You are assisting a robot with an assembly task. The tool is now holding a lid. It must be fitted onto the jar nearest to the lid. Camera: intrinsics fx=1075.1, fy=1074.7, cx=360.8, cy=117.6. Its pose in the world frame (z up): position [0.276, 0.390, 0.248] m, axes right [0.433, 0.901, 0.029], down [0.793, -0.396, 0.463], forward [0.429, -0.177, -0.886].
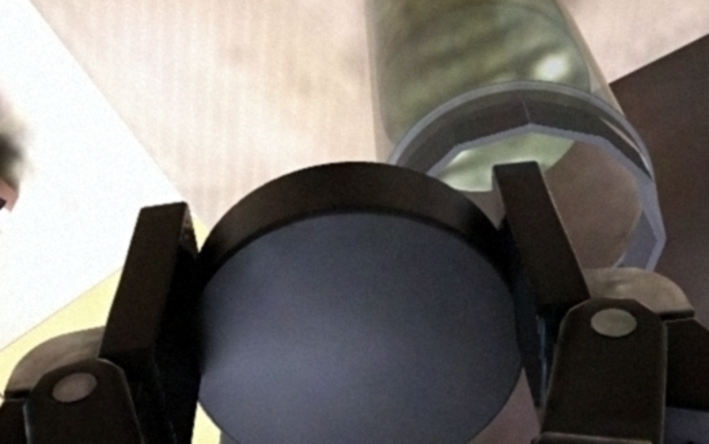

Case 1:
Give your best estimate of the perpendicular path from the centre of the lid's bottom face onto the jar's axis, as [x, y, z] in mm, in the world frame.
[7.4, 27.2, 0.0]
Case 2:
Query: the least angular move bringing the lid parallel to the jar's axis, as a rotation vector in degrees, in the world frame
[0, 0, 0]
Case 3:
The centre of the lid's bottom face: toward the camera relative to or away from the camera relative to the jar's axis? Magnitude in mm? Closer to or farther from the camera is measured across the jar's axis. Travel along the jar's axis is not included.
0.5 mm away
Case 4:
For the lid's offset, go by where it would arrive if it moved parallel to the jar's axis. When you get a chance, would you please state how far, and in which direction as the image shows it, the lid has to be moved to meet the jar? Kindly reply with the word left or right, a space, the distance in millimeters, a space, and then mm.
right 28.2 mm
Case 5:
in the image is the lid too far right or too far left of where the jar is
too far left
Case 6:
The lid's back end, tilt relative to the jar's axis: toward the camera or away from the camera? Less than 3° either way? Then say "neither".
neither
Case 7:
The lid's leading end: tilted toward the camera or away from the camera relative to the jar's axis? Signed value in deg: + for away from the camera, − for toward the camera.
0
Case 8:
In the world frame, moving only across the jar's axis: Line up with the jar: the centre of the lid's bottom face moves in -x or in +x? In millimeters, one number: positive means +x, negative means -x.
7.4
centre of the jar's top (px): (526, 246)
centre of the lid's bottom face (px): (353, 301)
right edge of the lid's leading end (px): (514, 276)
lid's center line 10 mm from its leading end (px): (355, 343)
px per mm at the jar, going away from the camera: 5.2
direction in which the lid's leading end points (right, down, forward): [-0.04, -0.46, 0.88]
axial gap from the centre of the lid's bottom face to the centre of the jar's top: 6.6 mm
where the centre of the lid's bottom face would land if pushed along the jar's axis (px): (352, 275)
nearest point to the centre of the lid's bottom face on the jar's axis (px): (533, 270)
